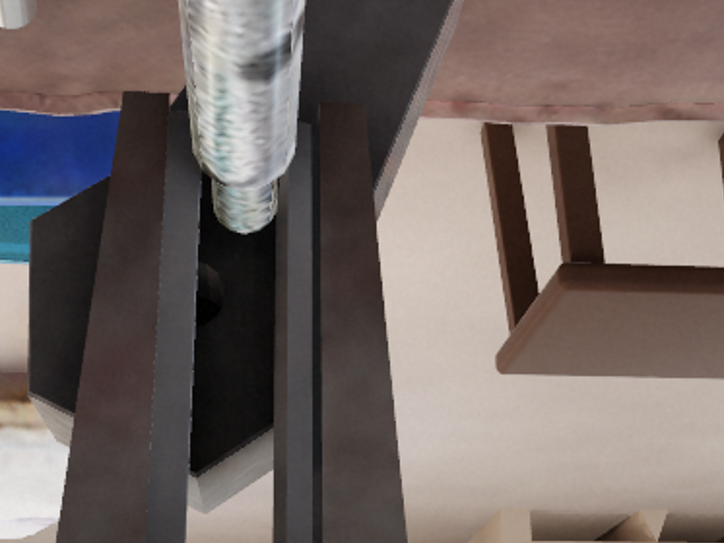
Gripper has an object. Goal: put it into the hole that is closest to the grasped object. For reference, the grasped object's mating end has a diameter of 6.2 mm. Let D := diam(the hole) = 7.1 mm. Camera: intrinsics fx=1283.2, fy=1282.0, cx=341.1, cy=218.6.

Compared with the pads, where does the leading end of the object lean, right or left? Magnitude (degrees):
right, 3°
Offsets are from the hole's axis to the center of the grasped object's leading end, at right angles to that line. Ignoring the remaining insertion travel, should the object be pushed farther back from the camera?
No.
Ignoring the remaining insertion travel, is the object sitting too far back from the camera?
Yes.
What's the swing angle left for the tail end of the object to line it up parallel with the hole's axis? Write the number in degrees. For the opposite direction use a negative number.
1
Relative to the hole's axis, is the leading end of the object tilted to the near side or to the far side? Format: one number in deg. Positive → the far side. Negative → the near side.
1
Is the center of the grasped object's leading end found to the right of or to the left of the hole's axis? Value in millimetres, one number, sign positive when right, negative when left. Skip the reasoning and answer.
6
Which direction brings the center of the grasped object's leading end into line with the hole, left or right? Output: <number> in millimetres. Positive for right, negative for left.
-6
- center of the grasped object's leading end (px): [245, 205]
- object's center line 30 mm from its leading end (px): [243, 49]
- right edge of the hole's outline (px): [225, 290]
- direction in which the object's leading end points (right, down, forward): [-0.06, 0.38, 0.92]
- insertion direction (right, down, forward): [-0.05, 0.40, 0.92]
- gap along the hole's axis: 4 mm
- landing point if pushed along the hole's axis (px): [246, 223]
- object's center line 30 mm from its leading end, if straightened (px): [239, 45]
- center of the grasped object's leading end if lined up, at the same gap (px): [186, 278]
